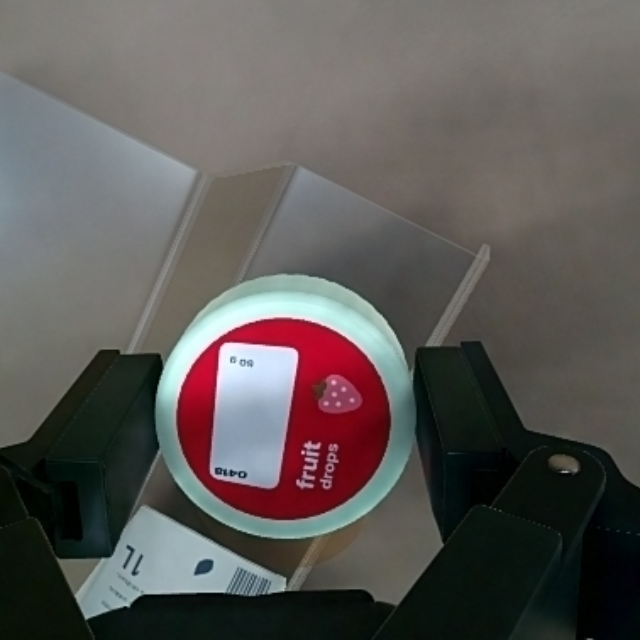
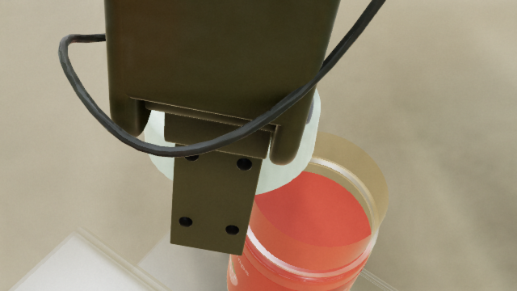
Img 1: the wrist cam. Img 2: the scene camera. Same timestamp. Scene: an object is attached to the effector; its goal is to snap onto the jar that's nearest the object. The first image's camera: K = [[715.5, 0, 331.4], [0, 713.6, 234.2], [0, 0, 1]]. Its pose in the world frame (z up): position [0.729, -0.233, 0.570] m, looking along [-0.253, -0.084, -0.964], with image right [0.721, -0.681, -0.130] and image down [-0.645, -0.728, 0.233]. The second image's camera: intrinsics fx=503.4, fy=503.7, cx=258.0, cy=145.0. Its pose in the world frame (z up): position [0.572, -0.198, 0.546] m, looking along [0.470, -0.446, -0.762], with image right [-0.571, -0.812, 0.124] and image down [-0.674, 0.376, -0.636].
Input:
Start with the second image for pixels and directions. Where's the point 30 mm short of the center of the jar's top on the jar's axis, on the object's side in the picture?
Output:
[342, 123]

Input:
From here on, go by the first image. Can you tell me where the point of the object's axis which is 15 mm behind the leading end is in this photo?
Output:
[285, 416]

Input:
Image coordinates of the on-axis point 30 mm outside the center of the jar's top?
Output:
[250, 568]

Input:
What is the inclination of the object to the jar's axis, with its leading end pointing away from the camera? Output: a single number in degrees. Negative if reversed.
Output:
7

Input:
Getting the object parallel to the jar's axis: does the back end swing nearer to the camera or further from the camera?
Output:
Further

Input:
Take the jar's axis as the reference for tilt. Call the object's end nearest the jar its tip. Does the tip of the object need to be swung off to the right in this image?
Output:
Yes.

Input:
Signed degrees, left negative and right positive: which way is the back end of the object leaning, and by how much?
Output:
+5°

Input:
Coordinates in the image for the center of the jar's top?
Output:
[278, 488]

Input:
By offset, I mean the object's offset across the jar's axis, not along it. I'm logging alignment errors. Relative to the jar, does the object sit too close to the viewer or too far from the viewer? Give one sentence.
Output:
It sits too close to the viewer.

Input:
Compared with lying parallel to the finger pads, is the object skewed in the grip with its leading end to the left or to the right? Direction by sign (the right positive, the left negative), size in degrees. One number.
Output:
0

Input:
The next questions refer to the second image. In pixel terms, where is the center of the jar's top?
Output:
[320, 183]

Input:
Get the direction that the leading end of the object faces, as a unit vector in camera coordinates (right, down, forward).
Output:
[-0.07, 0.74, 0.67]

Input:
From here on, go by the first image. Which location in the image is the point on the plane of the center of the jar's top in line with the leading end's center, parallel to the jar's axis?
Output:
[297, 372]

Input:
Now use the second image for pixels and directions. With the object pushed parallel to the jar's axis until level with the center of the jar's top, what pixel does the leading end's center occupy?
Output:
[228, 153]

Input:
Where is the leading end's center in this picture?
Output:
[230, 135]

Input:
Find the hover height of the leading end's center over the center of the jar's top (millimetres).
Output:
9.5 mm

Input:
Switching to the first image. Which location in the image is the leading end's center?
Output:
[290, 390]

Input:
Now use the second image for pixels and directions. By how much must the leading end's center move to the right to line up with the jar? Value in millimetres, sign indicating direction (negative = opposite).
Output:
32.7
